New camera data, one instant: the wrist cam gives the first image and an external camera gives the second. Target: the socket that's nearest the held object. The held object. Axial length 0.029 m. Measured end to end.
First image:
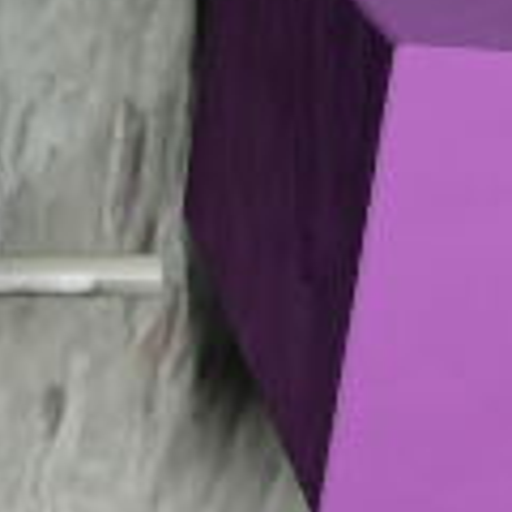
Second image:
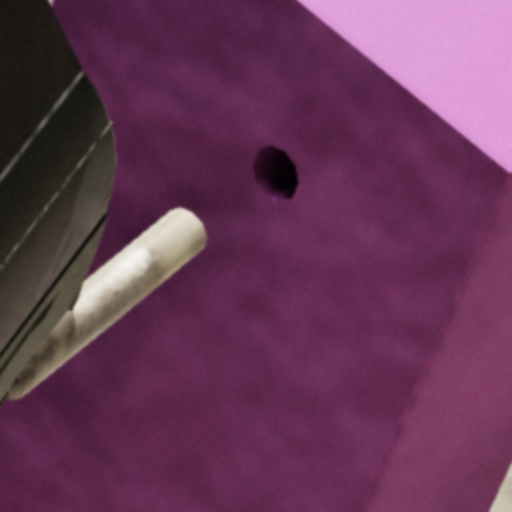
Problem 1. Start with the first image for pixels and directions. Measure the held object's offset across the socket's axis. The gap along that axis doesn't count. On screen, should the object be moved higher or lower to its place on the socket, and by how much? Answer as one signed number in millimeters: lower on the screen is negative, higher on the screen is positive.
+2.4 mm
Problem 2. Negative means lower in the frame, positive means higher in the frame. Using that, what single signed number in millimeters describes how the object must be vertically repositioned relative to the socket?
+2.4 mm
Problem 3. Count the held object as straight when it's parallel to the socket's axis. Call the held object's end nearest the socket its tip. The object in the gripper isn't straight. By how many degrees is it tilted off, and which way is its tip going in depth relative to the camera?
11.5°, tip toward the camera
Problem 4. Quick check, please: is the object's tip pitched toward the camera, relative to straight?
Yes
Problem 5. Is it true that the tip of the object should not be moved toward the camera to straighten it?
Yes
